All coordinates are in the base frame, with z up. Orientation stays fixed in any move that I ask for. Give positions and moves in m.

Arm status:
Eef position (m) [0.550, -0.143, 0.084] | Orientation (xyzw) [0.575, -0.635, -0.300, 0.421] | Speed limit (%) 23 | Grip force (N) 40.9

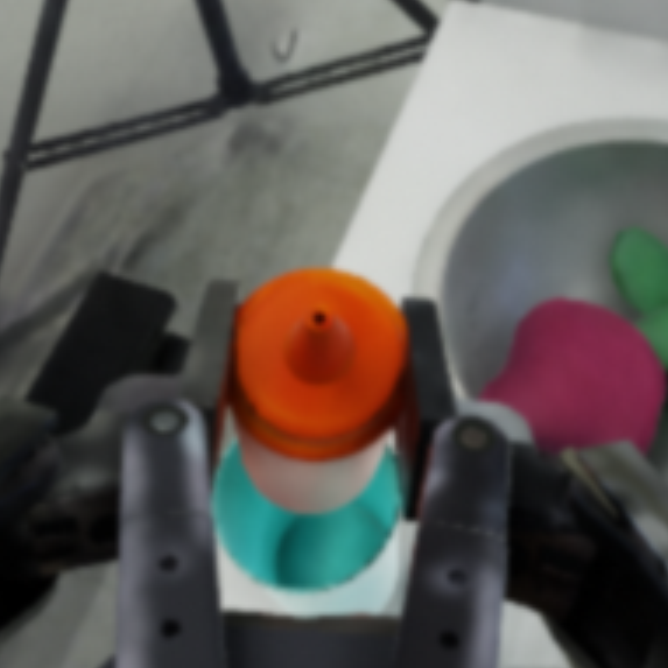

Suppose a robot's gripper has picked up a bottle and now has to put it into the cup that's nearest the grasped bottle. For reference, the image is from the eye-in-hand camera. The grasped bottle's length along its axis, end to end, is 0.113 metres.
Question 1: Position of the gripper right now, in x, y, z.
[0.550, -0.143, 0.084]
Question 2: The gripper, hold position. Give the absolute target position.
[0.550, -0.143, 0.084]
